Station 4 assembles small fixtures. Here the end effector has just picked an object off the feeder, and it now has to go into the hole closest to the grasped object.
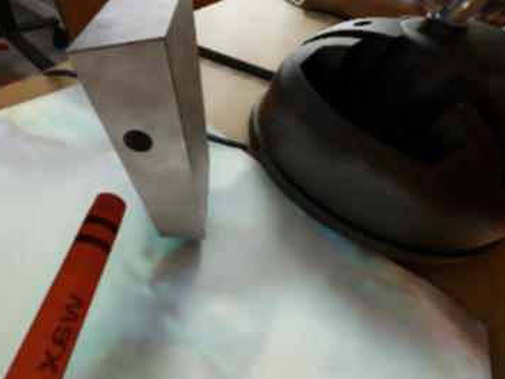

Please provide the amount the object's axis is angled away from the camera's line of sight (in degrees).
58.8°
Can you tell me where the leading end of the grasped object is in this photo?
(111, 201)
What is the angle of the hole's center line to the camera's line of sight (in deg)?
46.8°
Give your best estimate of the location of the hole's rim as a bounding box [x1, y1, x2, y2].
[123, 130, 152, 152]
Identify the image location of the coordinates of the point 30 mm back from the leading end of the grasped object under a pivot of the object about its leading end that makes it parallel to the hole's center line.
(60, 352)
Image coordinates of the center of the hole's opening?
(138, 141)
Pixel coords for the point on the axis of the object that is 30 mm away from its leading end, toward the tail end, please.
(47, 348)
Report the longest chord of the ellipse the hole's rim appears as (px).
30 px
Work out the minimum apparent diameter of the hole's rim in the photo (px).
21 px
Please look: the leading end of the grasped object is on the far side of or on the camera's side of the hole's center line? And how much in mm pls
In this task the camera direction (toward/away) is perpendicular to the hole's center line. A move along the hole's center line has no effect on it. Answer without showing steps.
camera's side, 3.5 mm
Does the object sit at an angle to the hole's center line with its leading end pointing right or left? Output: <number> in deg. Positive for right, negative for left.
4.2
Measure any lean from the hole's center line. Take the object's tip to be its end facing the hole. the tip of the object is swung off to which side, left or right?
right
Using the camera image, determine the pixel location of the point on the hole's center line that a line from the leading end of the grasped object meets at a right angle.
(116, 209)
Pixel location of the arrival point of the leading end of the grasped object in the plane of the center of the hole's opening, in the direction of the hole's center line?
(135, 132)
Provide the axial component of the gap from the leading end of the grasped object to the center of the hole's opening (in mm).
25.0 mm
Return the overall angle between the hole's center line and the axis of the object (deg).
5.1°
